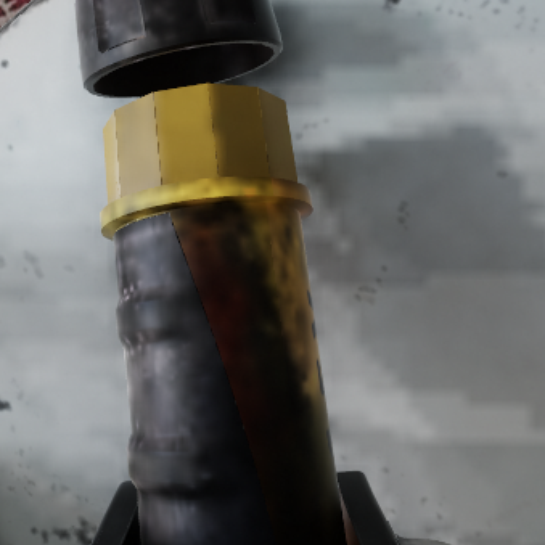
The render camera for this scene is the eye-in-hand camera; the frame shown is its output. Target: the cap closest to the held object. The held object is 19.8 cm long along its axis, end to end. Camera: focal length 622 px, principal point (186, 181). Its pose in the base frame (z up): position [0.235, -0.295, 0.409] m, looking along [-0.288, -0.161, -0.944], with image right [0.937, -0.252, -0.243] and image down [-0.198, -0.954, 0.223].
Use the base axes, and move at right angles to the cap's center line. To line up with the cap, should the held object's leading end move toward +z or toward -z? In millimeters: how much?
5.1 mm -z

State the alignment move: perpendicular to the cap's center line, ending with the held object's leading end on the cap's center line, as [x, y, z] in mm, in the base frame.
[-1.9, -1.1, -5.1]

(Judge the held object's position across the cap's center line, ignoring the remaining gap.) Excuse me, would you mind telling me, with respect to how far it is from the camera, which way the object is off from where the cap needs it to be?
Too near the camera

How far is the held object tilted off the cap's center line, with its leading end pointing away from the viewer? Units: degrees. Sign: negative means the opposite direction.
14

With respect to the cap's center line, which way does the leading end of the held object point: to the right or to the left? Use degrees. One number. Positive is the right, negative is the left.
5

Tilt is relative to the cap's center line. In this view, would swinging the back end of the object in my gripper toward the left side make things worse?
Yes

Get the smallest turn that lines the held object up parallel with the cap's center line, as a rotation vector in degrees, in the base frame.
[15, 0, 1]
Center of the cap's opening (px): (183, 72)
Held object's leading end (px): (195, 123)
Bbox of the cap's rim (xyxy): [95, 42, 274, 96]
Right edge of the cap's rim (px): (273, 54)
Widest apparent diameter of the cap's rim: 182 px
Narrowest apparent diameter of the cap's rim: 39 px
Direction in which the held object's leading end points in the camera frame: [-0.10, -0.95, 0.28]
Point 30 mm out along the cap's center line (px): (206, 185)
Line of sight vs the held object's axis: 69°
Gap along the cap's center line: 14.4 mm
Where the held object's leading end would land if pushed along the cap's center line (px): (184, 67)
